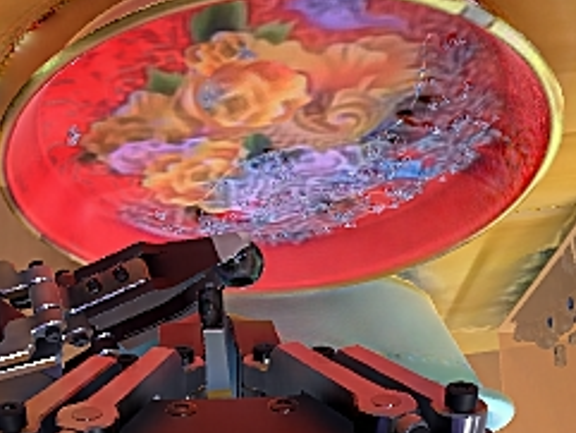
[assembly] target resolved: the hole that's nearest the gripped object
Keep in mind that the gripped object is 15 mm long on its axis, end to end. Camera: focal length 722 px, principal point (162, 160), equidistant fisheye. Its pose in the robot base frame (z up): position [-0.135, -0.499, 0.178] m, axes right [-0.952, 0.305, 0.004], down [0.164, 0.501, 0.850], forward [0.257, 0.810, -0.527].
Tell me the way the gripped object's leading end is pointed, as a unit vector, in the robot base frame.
[-0.05, -0.21, -0.98]
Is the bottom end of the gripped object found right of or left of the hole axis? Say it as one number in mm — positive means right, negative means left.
-10.1
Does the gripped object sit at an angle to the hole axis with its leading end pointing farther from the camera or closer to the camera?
closer
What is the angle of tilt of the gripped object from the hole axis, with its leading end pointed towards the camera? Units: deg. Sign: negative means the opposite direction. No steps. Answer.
+13
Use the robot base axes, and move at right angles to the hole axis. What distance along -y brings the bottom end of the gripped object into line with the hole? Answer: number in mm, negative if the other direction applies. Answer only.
-19.0
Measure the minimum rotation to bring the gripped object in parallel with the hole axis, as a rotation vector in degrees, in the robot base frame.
[12, -3, 0]
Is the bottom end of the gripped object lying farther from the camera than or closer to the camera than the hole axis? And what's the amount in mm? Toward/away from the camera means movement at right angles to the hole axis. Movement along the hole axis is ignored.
Unclear from this view: somewhere between 21.0 mm closer and 12.0 mm closer. A closer look or another angle would help.
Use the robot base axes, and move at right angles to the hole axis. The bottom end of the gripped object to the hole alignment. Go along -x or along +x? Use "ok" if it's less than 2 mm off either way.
-x
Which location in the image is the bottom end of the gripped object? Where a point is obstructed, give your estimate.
(209, 283)
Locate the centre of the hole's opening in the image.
(240, 281)
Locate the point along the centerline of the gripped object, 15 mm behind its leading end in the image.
(211, 329)
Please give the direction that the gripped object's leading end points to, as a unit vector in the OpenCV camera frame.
[-0.03, -0.94, 0.33]
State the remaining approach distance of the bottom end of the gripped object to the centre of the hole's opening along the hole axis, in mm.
7.1 mm
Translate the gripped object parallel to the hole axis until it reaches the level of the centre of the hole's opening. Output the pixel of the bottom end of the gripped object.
(209, 263)
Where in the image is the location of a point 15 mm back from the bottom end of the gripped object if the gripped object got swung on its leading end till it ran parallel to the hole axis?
(211, 327)
